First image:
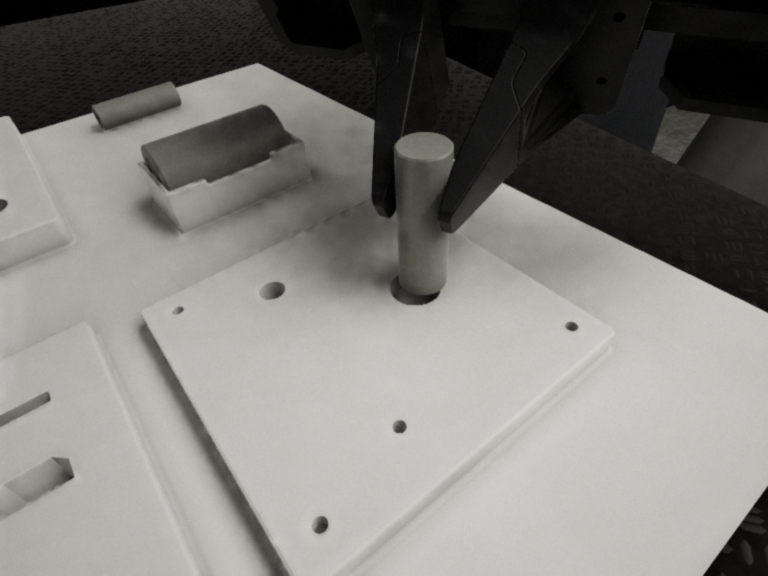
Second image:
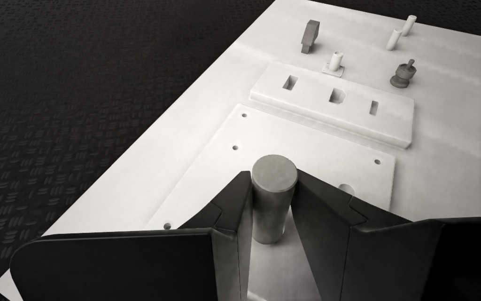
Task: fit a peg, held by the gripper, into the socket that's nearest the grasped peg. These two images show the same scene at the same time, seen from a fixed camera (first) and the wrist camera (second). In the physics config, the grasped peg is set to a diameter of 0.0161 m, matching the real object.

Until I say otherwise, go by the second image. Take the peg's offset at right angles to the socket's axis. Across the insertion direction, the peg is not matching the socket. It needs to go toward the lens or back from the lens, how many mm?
Back from the lens, 3.3 mm.
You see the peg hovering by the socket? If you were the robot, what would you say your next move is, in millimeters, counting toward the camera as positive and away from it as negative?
-3.3 mm
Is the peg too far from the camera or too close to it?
Too close to the camera, by 3.3 mm.
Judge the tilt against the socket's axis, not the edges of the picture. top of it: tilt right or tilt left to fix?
right
